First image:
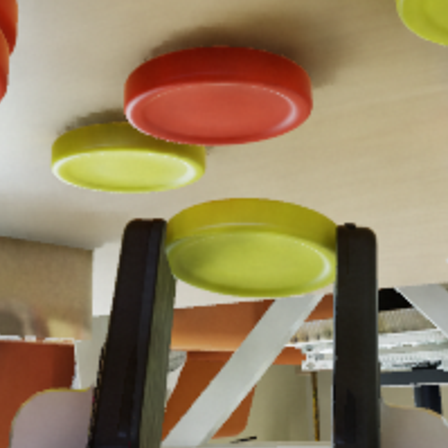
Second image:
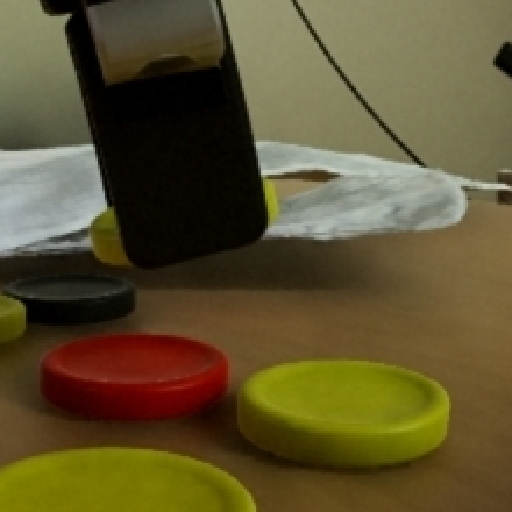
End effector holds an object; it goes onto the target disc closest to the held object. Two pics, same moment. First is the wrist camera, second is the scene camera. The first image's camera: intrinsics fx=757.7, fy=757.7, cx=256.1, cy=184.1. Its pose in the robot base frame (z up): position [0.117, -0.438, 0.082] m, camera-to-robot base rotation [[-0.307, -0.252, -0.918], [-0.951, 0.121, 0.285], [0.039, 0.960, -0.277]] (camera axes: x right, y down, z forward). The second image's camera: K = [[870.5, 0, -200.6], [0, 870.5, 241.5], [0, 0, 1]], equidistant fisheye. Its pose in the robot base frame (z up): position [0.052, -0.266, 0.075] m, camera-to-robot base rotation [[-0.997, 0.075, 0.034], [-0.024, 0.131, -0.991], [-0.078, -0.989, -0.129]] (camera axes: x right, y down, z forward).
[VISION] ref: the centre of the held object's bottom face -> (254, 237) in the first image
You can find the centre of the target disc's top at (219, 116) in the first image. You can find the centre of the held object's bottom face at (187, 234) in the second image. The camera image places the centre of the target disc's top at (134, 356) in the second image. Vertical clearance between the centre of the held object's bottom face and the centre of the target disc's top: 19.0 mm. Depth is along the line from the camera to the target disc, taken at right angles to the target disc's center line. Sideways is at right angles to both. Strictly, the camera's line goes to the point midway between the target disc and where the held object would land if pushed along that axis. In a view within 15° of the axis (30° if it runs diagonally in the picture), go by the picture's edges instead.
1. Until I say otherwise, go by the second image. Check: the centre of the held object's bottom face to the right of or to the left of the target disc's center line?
right

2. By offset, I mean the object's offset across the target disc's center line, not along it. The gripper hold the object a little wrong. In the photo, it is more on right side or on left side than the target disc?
Right side

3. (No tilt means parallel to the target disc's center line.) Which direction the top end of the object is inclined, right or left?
It is inclined to the left.

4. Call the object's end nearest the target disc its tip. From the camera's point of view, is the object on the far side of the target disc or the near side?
The far side

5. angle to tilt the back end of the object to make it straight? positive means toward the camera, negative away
-6°

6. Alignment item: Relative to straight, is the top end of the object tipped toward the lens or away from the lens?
The top end is tipped 6° toward the lens.

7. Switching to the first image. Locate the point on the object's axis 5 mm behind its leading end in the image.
(252, 264)

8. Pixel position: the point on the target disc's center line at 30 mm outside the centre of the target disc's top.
(224, 294)

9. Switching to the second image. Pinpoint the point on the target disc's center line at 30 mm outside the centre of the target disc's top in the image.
(130, 171)

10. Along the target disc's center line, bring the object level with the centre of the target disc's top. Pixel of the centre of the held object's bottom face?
(186, 347)

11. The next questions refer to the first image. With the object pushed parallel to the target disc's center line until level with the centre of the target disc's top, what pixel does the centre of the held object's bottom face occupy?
(250, 134)

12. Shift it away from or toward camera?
Toward
